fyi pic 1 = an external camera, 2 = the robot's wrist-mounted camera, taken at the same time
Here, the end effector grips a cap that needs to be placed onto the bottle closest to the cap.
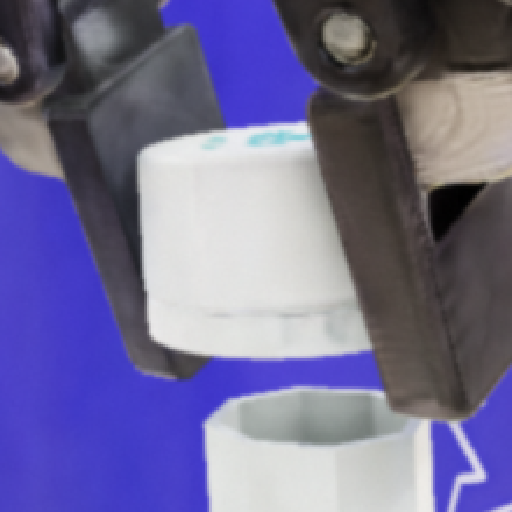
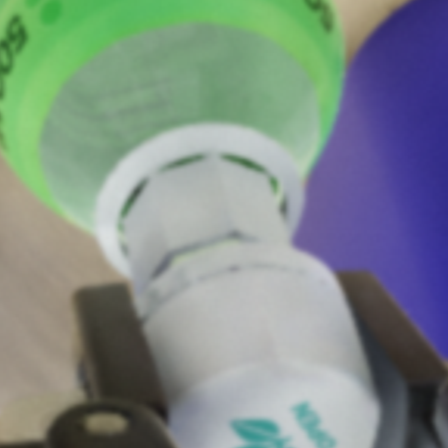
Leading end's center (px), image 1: (288, 325)
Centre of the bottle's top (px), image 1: (315, 416)
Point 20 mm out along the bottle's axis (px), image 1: (305, 244)
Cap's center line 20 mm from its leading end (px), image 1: (276, 144)
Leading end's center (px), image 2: (233, 328)
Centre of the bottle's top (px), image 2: (222, 298)
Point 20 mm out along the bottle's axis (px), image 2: (248, 404)
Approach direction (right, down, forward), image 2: [-0.03, -0.60, 0.80]
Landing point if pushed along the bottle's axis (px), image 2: (217, 266)
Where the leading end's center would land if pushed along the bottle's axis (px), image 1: (294, 431)
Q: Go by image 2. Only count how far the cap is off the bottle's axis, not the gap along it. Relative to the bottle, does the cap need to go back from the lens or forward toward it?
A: Back from the lens, 6 mm.
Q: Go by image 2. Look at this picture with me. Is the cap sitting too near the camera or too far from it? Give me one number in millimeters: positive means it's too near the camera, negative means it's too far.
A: +6 mm
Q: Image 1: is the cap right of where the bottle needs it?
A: no
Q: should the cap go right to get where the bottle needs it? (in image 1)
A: yes
